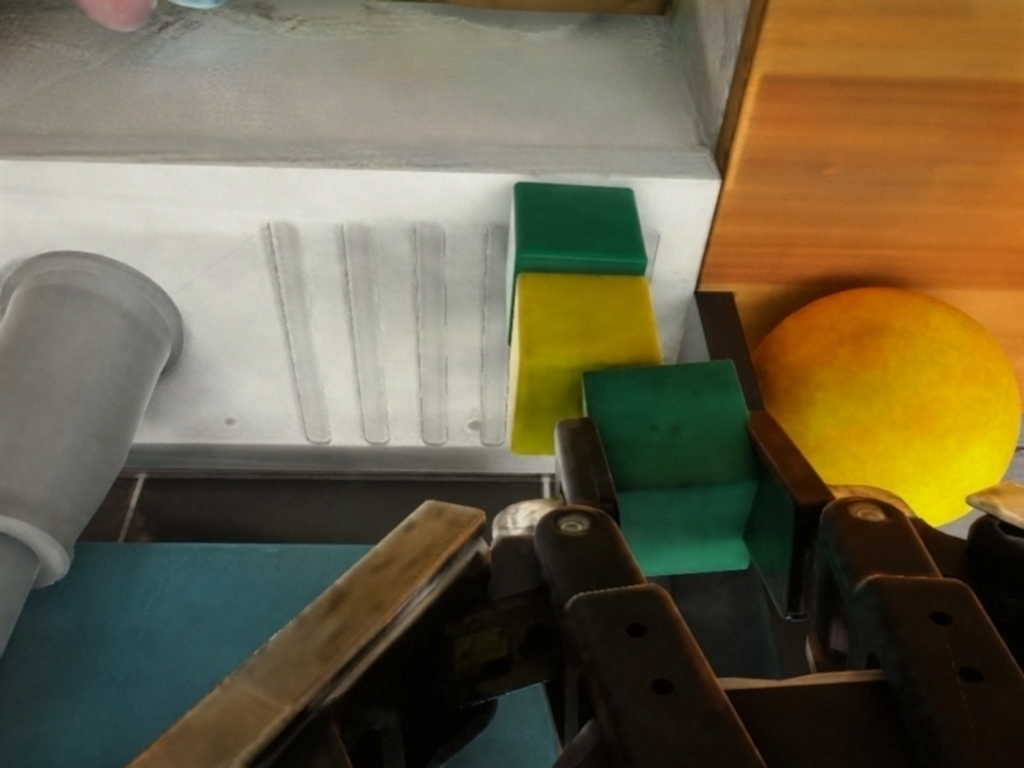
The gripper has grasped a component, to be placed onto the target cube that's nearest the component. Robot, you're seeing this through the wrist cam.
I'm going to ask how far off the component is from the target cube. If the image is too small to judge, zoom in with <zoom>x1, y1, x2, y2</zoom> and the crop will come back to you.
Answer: <zoom>370, 150, 900, 680</zoom>
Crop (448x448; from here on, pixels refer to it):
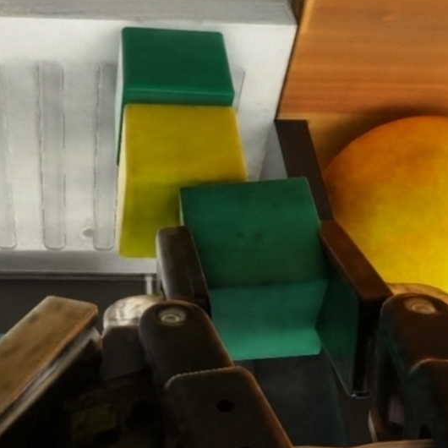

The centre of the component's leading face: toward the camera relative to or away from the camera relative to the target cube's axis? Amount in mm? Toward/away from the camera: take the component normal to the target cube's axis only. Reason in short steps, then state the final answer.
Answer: Leading end at (240, 222), target cube at (180, 224)
Gap along the axis ≈ 2.6 mm
Pushed straight on, it lands at (238, 214)
Its miss has a component of 2.5 px toward the camera
Scale that way ≈ 2.66 px/mm
Offset = 2.5 / 2.66 = 0.9 mm
So: Toward, 0.9 mm

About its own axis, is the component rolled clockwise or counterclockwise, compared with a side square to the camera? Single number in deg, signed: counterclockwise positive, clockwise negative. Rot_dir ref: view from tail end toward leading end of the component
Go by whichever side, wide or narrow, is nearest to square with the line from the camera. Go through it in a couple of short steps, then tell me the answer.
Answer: Across its leading end, its midline runs from (180, 227) to (300, 217)
Square to the camera, that would run from (181, 233) to (300, 211)
So it's rolled about 9° clockwise
So: -9

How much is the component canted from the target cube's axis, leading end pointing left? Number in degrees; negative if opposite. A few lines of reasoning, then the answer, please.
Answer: Leading end at (240, 222)
20 mm back along its center line: (253, 289)
If it were straight, that would be at (251, 289)
The difference has a component of 1.7 px right
At about 4.5 px/mm, that's 1.7 / 4.5 = 0.4 mm
Its tail end leans asin(0.4 / 20) = 1° that way, so its leading end points left
So: +1

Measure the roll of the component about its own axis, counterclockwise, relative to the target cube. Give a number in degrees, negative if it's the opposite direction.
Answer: +8

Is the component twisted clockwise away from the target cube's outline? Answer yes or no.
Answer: No

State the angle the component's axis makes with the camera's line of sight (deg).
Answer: 50°

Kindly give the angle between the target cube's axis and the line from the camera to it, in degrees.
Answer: 49°

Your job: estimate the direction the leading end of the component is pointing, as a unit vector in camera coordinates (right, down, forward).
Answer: [-0.04, -0.73, 0.68]
